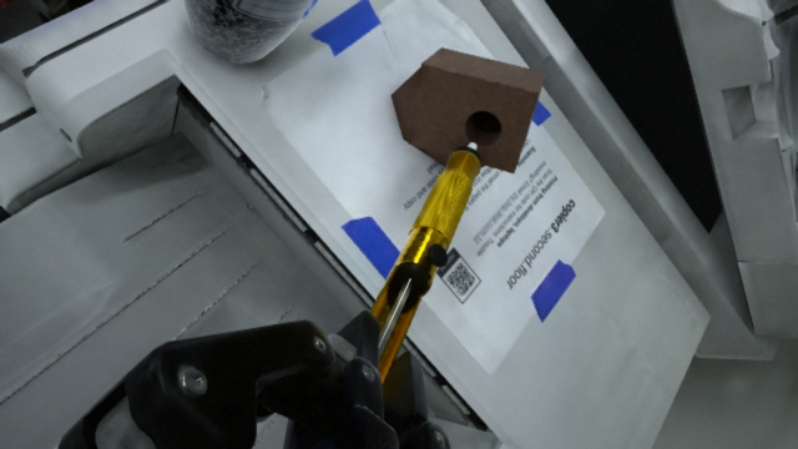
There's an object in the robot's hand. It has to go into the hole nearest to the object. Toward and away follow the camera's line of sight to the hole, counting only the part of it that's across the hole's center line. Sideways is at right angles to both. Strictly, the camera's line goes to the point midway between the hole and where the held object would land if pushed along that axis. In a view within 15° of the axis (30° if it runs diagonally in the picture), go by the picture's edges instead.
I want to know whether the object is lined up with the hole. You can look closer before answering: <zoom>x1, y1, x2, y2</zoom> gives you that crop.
<zoom>420, 80, 550, 210</zoom>
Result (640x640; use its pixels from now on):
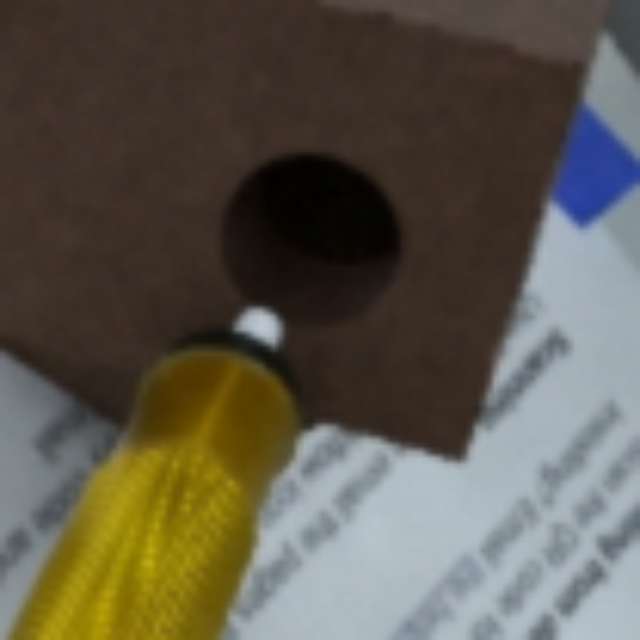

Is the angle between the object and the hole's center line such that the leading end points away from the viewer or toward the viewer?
Toward

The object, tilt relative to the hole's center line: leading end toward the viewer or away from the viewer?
Toward

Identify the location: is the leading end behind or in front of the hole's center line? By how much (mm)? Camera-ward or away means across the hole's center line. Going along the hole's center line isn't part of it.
Behind, 8.7 mm
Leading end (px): [260, 327]
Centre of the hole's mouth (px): [309, 242]
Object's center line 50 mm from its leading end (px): [157, 544]
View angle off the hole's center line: 22 degrees
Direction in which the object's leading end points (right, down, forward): [0.33, -0.59, 0.74]
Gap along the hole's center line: 9.8 mm
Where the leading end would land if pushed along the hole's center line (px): [276, 298]
